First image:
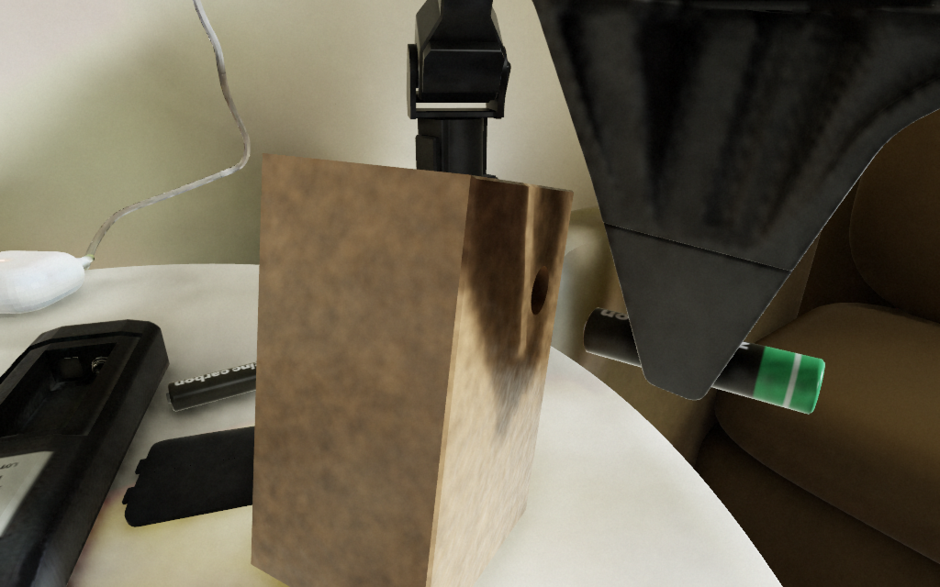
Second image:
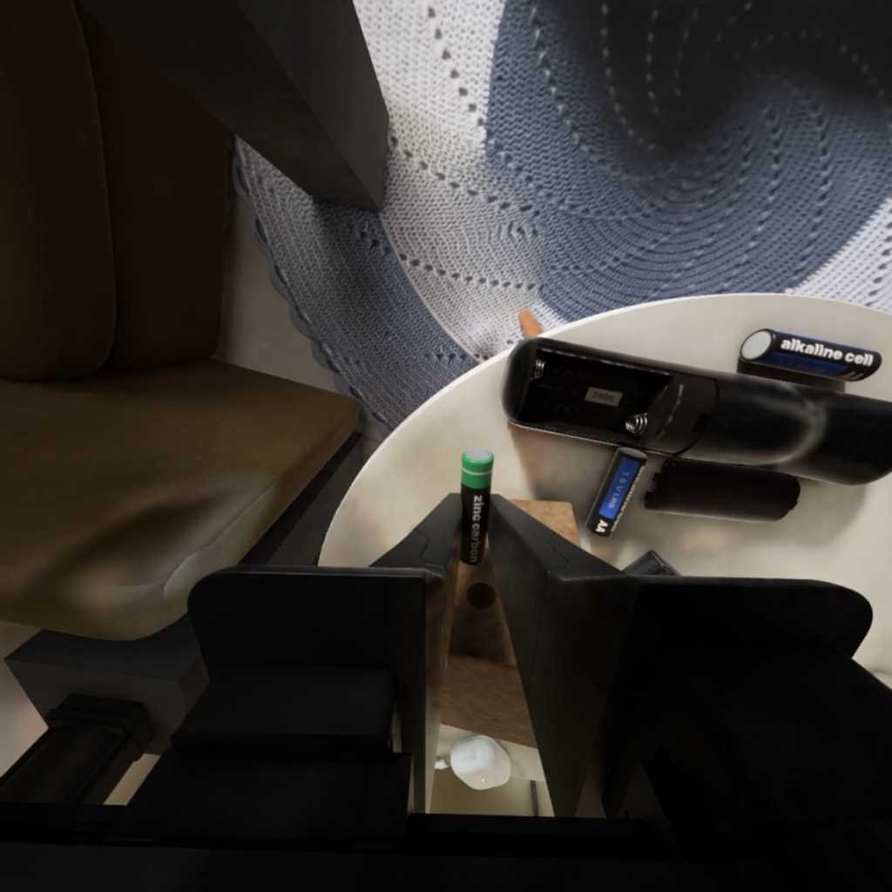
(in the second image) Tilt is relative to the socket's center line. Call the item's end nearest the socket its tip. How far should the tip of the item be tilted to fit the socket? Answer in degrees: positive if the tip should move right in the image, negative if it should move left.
+6°

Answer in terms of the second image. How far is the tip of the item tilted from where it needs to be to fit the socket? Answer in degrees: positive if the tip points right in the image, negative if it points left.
-6°

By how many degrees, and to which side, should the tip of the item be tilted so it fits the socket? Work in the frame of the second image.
6° to the right

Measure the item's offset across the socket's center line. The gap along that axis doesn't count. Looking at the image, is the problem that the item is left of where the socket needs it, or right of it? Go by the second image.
It's left of it.

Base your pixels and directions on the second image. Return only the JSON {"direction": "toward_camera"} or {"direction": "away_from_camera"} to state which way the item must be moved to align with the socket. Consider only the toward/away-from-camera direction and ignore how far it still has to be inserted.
{"direction": "toward_camera"}

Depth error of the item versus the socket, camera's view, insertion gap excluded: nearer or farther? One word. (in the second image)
farther

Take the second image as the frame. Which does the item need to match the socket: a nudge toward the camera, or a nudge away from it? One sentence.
It needs a nudge toward the camera.
